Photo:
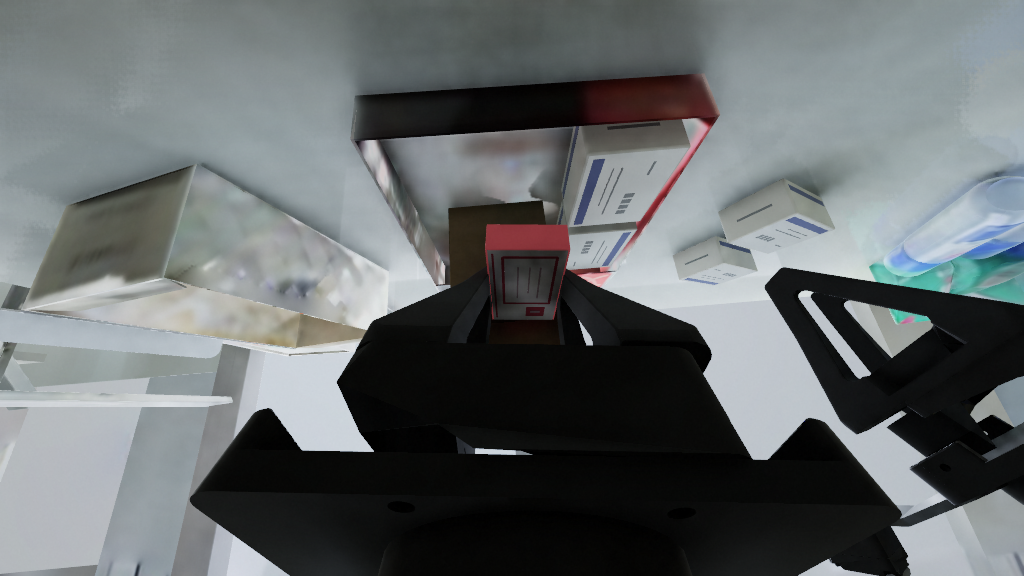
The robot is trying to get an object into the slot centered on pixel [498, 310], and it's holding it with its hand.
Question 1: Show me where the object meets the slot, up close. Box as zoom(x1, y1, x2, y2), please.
zoom(440, 180, 630, 370)
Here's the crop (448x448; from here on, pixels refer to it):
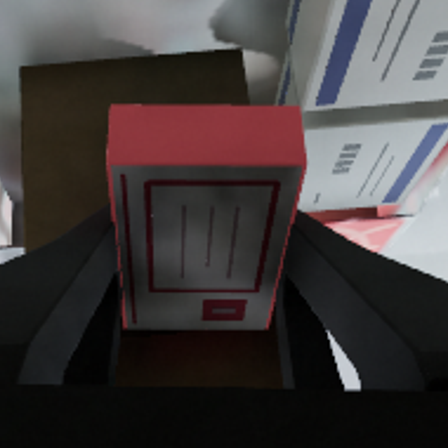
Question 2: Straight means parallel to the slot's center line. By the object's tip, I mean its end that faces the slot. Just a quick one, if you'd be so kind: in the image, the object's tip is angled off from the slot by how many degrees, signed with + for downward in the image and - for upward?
+14°
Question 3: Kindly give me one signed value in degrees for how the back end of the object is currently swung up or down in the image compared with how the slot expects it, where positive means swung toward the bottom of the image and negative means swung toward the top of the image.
-14°
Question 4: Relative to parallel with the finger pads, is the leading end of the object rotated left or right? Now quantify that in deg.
0 deg
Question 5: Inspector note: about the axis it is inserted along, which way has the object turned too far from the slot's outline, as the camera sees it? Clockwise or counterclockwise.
clockwise
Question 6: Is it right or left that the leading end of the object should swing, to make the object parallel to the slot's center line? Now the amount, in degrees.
right, 1 deg
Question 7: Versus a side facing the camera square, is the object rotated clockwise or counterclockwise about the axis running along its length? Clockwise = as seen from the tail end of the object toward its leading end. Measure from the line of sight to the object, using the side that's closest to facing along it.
counterclockwise
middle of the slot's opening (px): [138, 307]
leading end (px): [195, 304]
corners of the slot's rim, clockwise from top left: [66, 285], [205, 273], [211, 330], [68, 343]
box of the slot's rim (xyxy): [66, 273, 211, 343]
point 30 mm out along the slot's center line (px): [128, 264]
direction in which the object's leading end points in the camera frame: [0.00, 0.55, 0.84]
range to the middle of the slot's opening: 16.4 cm
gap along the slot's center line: 0.44 cm
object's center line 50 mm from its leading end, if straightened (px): [199, 216]
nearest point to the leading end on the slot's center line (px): [136, 302]
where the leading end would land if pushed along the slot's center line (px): [195, 309]
